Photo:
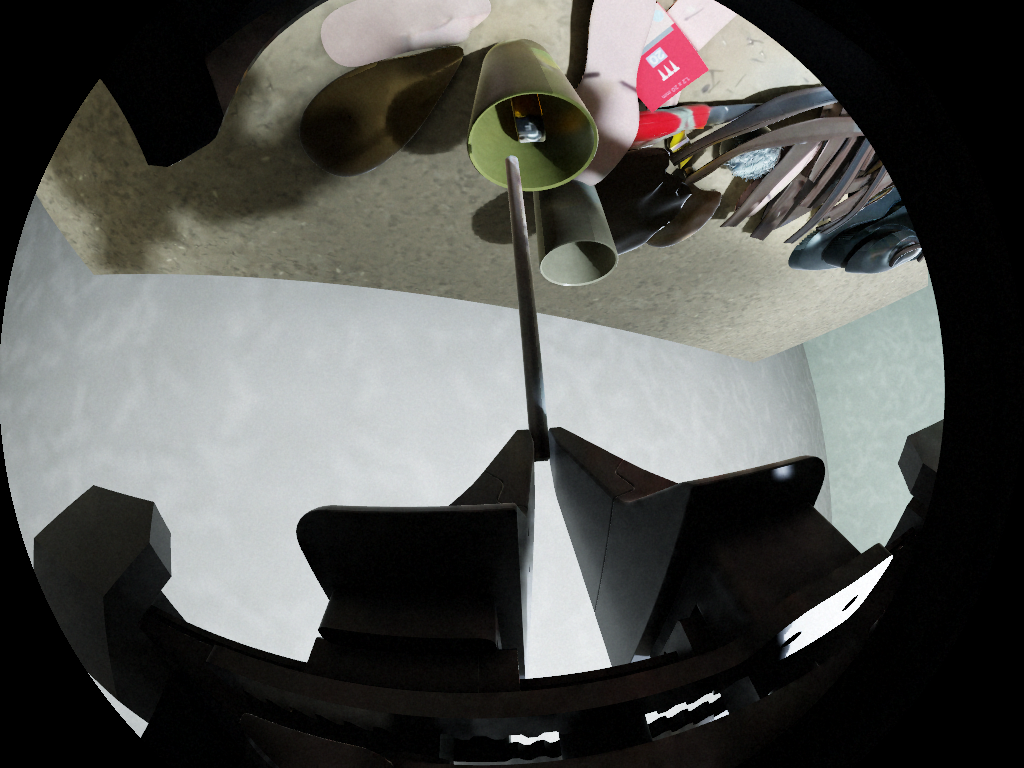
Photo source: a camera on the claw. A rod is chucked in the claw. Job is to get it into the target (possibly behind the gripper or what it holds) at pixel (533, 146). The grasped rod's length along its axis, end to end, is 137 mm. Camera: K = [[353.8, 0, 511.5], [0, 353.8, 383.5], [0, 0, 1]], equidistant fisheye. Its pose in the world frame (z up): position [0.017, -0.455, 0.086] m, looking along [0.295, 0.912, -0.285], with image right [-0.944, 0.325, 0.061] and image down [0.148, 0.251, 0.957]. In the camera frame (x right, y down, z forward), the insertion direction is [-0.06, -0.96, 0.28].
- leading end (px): x=511, y=159
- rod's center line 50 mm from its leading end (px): x=519, y=234
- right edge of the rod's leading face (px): x=517, y=158
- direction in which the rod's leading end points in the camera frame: [-0.07, -0.96, 0.27]
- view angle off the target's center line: 35°
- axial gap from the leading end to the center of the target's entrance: 29 mm
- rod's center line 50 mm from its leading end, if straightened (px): x=518, y=233
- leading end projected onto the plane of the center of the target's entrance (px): x=508, y=129
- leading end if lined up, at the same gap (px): x=539, y=176
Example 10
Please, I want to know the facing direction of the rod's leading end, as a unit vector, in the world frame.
[0.00, -0.02, -1.00]
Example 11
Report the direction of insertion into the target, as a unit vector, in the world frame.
[0.00, 0.00, -1.00]
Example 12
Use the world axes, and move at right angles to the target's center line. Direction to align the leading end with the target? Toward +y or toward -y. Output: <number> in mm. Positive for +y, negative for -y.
16
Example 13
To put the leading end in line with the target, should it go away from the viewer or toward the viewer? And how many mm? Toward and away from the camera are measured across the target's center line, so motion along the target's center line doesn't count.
away, 14 mm
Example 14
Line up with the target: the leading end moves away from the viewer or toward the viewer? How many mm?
away, 14 mm
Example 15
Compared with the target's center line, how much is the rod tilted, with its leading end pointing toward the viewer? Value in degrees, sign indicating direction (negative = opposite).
1
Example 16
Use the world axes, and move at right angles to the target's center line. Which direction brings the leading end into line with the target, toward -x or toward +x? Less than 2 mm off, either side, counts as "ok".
-x
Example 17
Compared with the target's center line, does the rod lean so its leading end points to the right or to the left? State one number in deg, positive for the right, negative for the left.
0
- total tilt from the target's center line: 1°
